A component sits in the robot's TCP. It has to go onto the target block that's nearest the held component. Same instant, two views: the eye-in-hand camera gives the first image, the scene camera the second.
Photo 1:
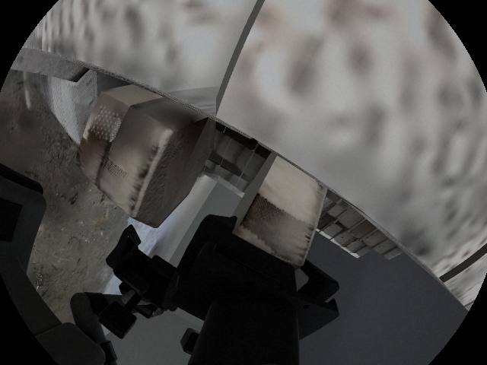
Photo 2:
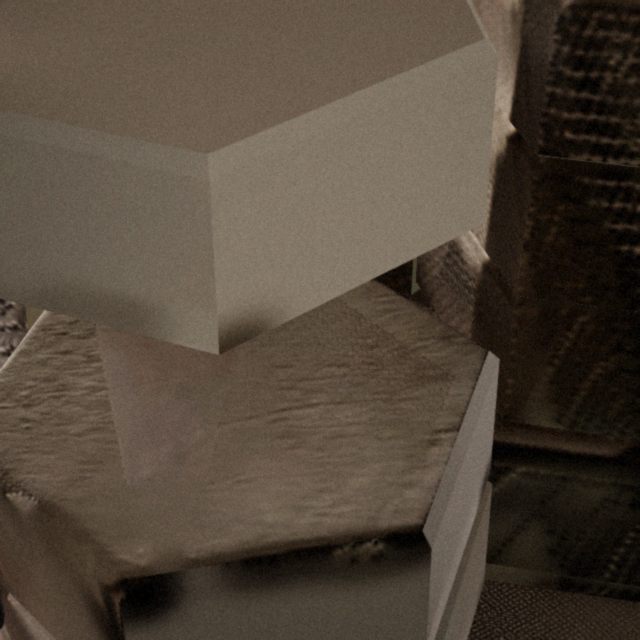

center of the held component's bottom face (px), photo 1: [239, 206]
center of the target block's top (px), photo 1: [183, 173]
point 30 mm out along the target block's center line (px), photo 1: [198, 183]
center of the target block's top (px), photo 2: [230, 387]
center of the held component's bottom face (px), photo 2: [188, 161]
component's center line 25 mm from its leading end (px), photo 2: [184, 103]
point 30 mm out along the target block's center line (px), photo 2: [227, 329]
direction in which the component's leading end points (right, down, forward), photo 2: [0.00, 0.78, 0.63]
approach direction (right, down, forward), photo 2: [0.01, 0.79, 0.61]
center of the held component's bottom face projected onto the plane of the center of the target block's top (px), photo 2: [202, 373]
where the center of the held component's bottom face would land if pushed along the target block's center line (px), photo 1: [181, 171]

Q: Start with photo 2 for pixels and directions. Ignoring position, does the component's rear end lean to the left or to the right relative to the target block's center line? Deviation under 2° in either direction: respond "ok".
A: ok

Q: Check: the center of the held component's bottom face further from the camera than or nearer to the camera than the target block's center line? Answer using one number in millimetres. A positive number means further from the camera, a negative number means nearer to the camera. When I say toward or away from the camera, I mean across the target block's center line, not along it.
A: +10

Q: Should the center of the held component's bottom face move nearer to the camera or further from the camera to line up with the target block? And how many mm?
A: 10 mm nearer

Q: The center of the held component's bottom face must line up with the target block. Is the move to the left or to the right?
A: right

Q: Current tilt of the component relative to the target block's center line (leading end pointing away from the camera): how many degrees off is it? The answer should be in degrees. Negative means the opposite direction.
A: +1

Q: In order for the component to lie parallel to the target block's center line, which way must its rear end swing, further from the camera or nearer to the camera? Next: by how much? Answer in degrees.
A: 1° further

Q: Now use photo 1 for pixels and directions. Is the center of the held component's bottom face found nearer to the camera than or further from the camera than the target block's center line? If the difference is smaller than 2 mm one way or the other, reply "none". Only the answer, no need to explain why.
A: nearer

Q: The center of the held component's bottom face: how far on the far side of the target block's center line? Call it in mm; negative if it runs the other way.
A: -15

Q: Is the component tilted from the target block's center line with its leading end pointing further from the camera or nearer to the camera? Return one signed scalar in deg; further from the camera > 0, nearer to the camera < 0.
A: -1
